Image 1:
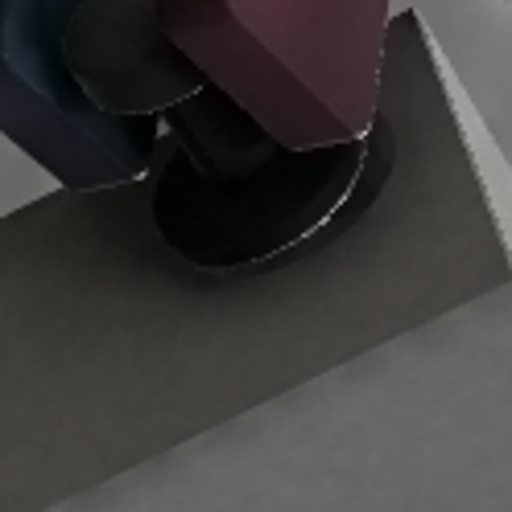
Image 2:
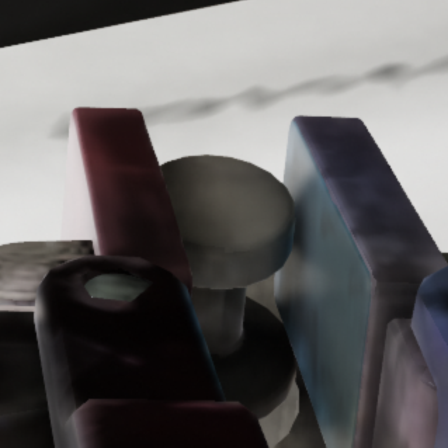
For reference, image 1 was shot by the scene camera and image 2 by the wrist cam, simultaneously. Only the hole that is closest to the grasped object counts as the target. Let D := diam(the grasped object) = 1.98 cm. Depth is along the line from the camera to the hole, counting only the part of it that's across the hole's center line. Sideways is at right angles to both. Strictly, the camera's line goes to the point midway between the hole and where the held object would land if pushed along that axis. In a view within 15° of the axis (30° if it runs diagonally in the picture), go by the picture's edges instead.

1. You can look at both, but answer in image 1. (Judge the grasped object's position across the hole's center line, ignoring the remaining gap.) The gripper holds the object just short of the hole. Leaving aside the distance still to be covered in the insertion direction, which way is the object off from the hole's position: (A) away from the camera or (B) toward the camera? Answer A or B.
B
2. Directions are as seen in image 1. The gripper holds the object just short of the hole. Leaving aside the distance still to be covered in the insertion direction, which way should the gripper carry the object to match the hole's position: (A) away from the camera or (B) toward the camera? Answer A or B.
A
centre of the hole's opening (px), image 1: [285, 185]
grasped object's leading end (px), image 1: [266, 186]
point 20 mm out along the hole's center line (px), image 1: [176, 21]
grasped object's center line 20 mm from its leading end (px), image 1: [154, 22]
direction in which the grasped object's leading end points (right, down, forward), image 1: [0.46, 0.73, 0.51]
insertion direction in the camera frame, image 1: [0.45, 0.74, 0.50]
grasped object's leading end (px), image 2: [199, 366]
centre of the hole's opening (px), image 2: [195, 388]
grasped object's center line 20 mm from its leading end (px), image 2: [214, 214]
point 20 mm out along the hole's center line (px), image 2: [209, 239]
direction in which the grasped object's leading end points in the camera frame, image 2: [-0.01, 0.86, 0.50]
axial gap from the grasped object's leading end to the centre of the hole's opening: 1.7 mm
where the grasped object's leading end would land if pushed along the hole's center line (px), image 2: [198, 377]
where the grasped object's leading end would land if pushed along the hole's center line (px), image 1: [274, 199]
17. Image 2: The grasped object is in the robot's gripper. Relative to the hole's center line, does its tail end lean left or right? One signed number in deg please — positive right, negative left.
-0.1
